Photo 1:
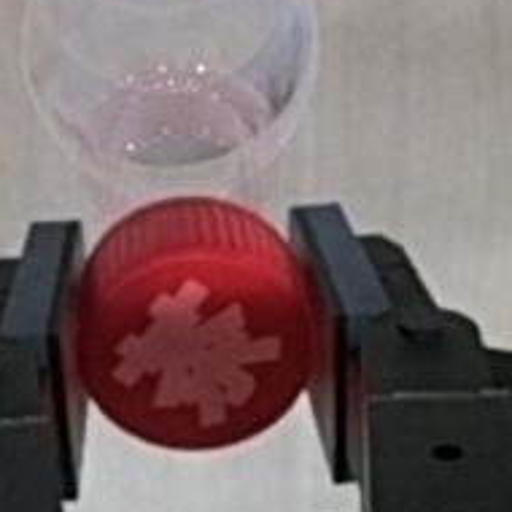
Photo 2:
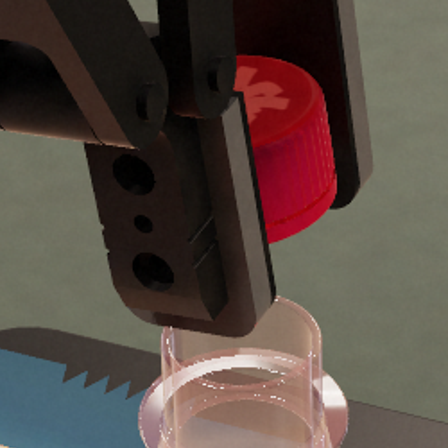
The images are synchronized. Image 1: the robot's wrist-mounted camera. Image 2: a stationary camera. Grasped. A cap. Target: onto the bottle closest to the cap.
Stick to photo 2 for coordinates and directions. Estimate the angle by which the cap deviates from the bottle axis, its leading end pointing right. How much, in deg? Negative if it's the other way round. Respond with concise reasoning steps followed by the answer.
Leading end at (237, 196)
10 mm back along its center line: (229, 138)
If it were straight, that would be at (236, 139)
The difference has a component of 7.0 px left
At about 6.91 px/mm, that's 7.0 / 6.91 = 1.0 mm
Its back end leans asin(1.0 / 10) = 6° that way, so its leading end points right
Final answer: 6
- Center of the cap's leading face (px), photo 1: (191, 298)
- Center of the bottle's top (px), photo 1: (184, 201)
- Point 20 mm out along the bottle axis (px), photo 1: (189, 270)
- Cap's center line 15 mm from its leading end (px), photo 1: (196, 353)
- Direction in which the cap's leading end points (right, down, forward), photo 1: [-0.02, -0.20, 0.98]
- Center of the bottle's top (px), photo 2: (241, 338)
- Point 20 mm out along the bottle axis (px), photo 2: (238, 233)
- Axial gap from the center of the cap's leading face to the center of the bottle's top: 26.9 mm
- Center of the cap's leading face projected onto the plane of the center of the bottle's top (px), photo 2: (241, 339)
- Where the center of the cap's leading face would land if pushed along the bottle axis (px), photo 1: (183, 201)
